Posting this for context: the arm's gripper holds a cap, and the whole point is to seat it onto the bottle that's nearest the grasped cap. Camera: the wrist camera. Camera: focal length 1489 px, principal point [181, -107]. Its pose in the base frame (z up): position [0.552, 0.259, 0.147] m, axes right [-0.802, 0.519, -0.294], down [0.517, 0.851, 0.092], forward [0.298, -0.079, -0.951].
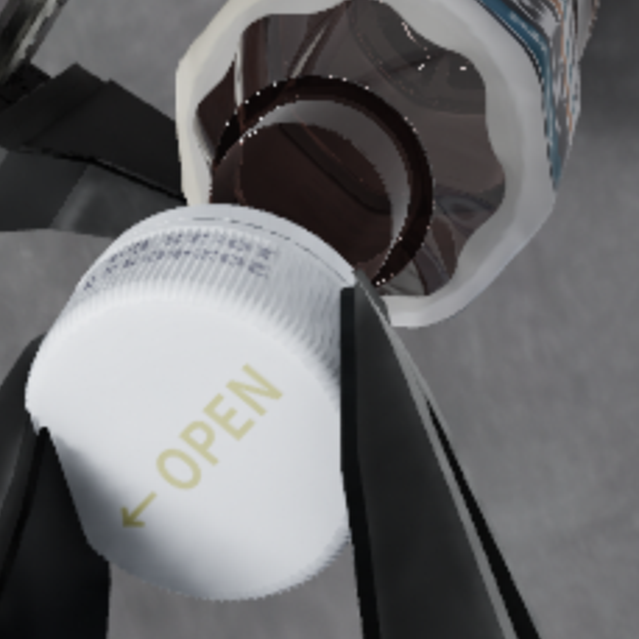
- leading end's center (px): [233, 353]
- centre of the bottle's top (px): [298, 216]
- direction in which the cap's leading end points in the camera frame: [0.27, -0.24, 0.93]
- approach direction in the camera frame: [0.29, -0.09, 0.95]
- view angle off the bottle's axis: 22 degrees
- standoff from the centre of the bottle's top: 0.0554 m
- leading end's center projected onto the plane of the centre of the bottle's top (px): [347, 185]
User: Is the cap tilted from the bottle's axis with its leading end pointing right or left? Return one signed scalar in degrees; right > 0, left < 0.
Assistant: -1
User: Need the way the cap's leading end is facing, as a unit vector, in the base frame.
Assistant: [-0.06, -0.14, -0.99]
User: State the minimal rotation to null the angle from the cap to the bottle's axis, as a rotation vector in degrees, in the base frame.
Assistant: [8, -3, 0]
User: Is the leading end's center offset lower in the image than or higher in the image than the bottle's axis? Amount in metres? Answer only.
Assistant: 0.0046 m higher
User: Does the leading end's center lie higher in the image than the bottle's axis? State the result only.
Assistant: yes
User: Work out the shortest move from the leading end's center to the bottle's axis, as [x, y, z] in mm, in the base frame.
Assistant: [7.8, 0.4, 0.0]
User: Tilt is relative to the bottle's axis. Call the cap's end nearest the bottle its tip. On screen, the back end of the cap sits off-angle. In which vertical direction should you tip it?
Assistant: Up
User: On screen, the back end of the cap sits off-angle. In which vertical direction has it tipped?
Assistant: Down
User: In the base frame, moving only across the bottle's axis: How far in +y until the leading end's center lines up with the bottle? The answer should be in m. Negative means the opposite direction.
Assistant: 0.0004
